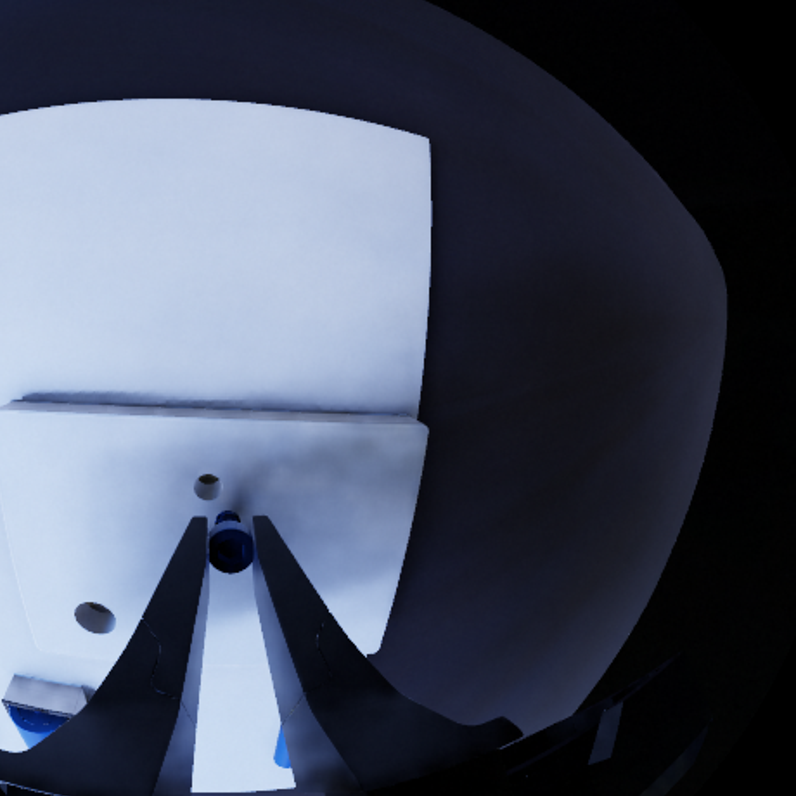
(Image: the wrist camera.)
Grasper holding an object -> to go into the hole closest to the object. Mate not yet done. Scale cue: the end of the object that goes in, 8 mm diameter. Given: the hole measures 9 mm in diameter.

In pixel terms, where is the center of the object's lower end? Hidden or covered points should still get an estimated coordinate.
[227, 521]
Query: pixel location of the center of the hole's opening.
[208, 487]
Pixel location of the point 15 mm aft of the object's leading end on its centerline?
[229, 536]
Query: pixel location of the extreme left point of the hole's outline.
[194, 488]
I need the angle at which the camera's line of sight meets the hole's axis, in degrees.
22.5
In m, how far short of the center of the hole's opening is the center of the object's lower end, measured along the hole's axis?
0.003 m
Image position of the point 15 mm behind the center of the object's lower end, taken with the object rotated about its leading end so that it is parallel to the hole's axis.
[230, 545]
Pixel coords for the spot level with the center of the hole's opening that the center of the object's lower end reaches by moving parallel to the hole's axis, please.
[227, 517]
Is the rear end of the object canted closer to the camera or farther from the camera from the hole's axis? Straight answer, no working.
closer
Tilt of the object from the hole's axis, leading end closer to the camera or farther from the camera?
farther
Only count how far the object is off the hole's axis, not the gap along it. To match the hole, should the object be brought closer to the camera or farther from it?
Closer
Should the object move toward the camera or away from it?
toward
